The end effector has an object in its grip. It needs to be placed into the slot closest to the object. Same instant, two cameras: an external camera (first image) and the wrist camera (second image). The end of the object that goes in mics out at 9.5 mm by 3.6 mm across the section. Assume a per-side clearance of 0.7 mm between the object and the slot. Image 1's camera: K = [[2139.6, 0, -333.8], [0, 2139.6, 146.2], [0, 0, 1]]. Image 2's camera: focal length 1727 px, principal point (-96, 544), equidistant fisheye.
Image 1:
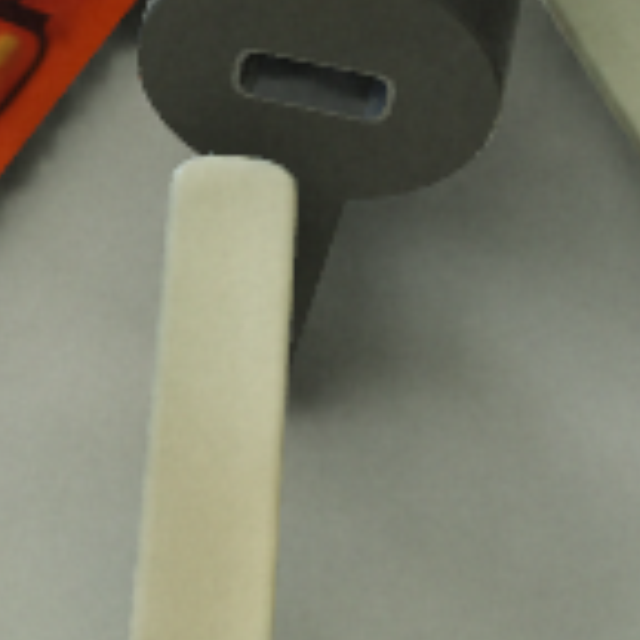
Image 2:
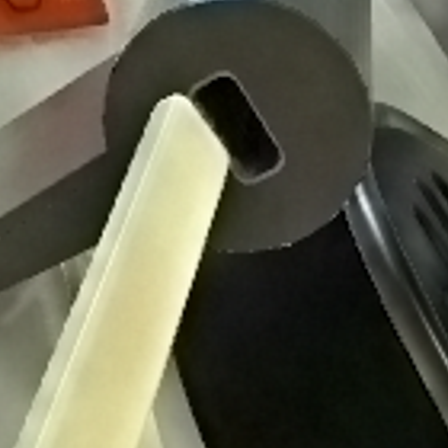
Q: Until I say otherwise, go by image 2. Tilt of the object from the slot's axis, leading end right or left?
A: right
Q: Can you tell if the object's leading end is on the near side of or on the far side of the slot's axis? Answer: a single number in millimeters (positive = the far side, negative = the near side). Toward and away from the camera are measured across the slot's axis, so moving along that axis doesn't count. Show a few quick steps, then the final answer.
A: Image 2: leading end at (195, 125), slot at (236, 128)
Image 1: leading end at (234, 162), slot at (312, 85)
Let g be the gap along the axis, d the offset away from image 2's camera, and s the offset to the right in image 2
s ≈ -3.9 mm
In image 2 it looks 0.6 mm out along the axis: 0.32 g + 0.95 d + 0.03 s = 0.6
In image 1 it looks 7.0 mm out along the axis: 0.75 g + 0.46 d - 0.48 s = 7.0
Solving: g = 8.0 mm, d = -2.0 mm
Answer: -2.0
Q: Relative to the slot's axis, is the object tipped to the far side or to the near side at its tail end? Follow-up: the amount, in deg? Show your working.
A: If it were straight, the object would be seen about 19° from end-on
It's seen about 34° from end-on
Its tail end leans 34 - 19 = 15° to the far side, so its leading end points to the near side
Answer: far side, 15°
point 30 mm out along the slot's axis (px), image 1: (233, 402)
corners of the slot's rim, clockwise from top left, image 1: (244, 49), (390, 79), (380, 122), (237, 92)
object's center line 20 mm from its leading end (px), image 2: (152, 246)
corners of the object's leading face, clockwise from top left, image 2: (155, 97), (184, 82), (236, 153), (206, 166)
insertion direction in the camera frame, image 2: [0.24, -0.53, 0.81]
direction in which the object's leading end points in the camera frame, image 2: [0.32, -0.71, 0.63]
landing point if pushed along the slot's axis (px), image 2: (203, 100)
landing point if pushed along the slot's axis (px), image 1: (255, 86)
